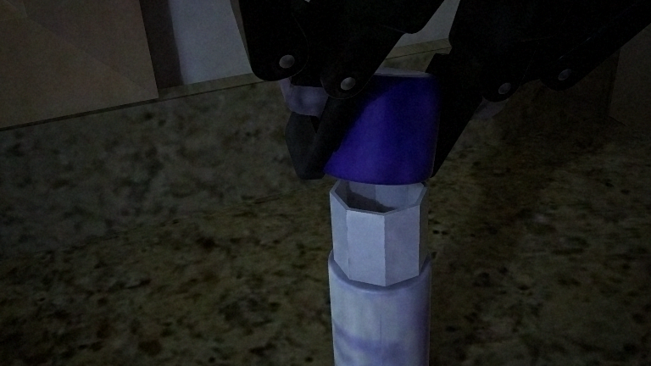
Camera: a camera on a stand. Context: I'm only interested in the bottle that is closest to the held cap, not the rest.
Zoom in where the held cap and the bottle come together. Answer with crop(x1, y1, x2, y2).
crop(240, 0, 460, 220)
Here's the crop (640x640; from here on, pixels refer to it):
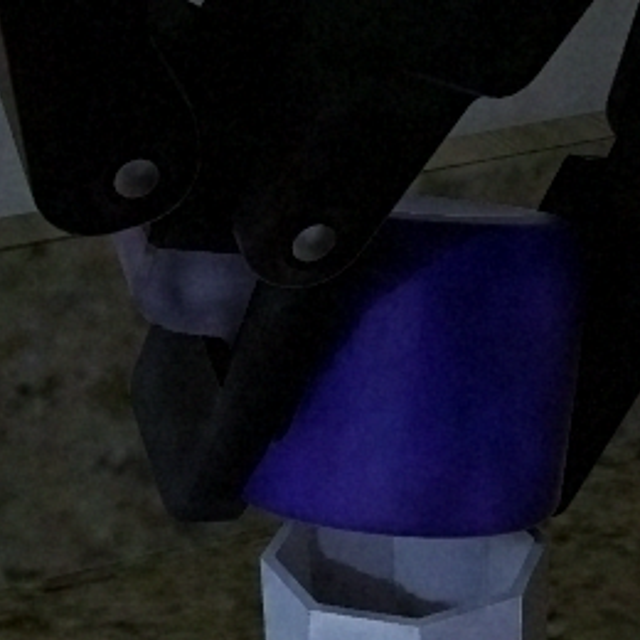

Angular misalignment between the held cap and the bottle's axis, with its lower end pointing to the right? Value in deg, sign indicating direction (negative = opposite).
-6

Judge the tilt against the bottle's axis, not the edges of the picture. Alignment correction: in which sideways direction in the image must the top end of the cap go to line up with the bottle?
Left

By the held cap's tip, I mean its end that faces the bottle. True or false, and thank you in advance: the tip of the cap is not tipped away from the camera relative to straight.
True

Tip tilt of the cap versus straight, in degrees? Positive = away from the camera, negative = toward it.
-17°

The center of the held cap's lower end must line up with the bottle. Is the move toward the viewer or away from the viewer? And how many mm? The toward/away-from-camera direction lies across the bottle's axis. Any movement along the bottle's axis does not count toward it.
0.6 mm away

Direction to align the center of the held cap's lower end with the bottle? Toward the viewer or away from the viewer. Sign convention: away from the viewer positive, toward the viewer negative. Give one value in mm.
+0.6

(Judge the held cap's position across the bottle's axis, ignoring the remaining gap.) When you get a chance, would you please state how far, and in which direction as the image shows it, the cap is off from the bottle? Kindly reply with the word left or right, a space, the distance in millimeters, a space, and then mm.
left 1.5 mm

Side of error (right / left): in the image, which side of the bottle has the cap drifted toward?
Left
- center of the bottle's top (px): (403, 547)
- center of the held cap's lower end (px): (388, 499)
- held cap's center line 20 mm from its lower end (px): (404, 314)
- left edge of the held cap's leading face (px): (221, 486)
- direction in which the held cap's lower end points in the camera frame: [-0.07, 0.97, 0.24]
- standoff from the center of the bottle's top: 6.4 mm
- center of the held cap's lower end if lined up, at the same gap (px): (402, 496)
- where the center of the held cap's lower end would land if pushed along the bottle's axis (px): (389, 550)
